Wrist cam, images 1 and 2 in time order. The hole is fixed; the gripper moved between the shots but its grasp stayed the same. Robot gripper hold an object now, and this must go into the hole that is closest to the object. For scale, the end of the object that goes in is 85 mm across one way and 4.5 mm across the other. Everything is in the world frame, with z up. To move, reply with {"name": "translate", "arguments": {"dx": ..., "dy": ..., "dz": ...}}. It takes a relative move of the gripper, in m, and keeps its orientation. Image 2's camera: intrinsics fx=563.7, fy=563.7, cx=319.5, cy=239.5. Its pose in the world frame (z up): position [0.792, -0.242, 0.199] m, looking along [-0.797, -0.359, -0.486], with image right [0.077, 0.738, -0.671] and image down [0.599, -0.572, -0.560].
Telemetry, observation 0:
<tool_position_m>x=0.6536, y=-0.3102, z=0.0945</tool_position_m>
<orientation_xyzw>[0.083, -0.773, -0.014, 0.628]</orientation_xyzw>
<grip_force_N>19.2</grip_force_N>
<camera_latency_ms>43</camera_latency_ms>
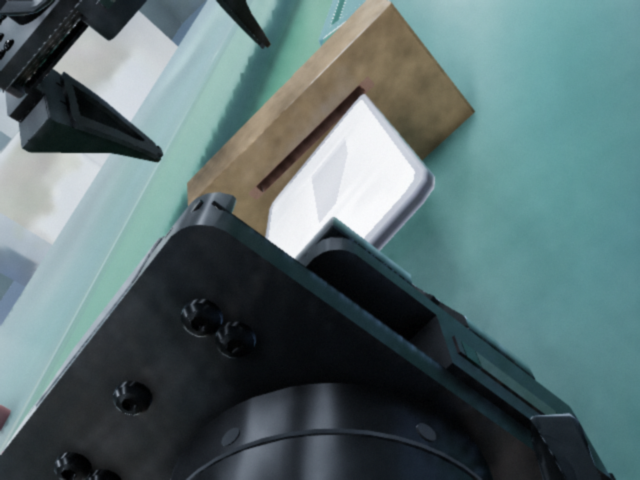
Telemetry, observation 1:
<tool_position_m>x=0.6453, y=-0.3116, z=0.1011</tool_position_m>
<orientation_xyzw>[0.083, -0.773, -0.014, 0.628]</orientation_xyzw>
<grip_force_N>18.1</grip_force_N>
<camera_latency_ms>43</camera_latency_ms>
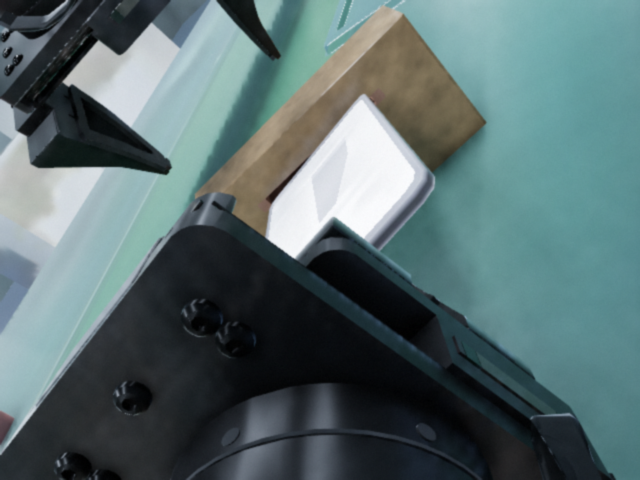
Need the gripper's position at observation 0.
x=0.6536, y=-0.3102, z=0.0945
